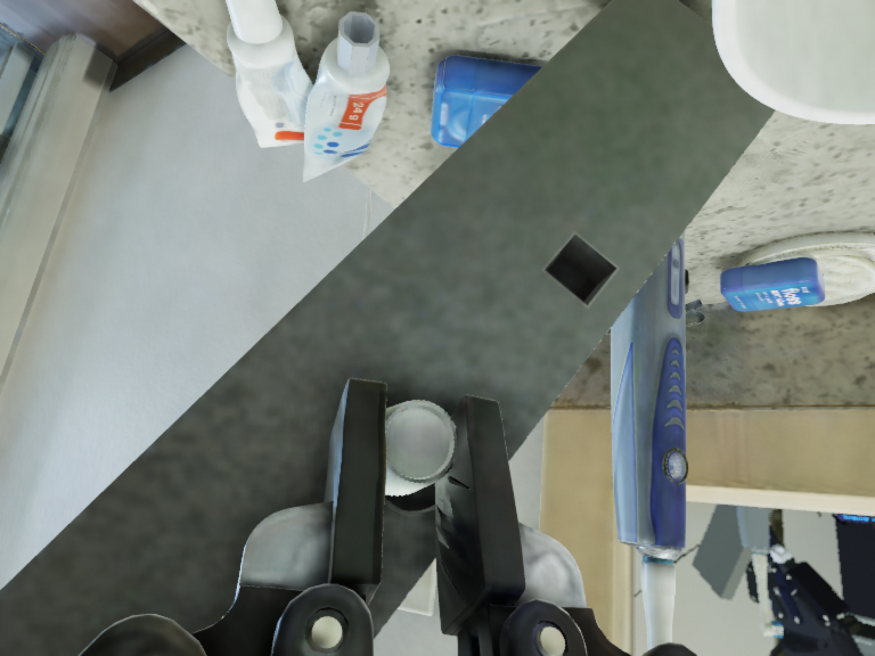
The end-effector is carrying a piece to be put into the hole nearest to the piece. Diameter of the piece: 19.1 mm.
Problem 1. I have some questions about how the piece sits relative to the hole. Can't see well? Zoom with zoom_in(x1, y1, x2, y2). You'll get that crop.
zoom_in(320, 340, 540, 560)
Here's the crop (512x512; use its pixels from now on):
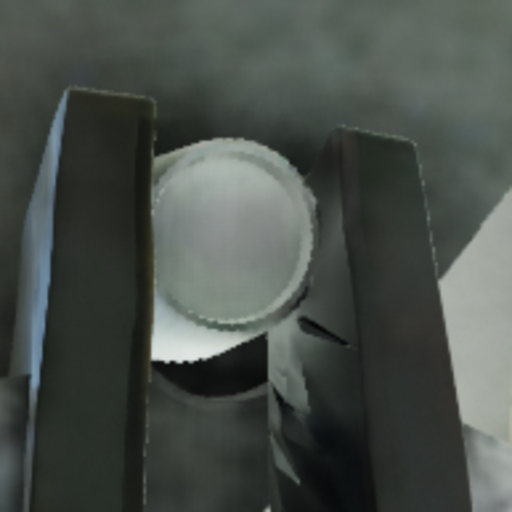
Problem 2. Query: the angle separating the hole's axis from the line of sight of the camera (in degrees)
8°
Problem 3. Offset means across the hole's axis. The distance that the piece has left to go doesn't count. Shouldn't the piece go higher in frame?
No
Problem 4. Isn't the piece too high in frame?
Yes
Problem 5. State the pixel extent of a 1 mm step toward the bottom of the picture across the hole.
11.0
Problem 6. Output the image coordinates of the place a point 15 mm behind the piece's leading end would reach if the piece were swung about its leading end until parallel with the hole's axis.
[195, 242]
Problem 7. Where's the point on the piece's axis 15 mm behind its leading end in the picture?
[217, 244]
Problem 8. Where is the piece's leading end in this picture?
[179, 256]
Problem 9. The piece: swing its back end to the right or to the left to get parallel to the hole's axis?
left
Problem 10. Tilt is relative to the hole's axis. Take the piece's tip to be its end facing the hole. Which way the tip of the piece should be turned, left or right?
It should be turned to the right.
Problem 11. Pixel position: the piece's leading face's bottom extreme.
[177, 363]
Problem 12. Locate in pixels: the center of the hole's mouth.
[231, 290]
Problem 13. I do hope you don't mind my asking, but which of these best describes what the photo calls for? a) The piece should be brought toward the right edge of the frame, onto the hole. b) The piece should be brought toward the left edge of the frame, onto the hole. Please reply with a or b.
a
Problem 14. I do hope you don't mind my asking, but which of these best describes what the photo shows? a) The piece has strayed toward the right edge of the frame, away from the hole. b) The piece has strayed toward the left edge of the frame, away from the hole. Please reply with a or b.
b
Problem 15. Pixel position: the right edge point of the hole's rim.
[335, 291]
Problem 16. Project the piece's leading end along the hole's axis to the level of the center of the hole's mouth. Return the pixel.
[178, 257]
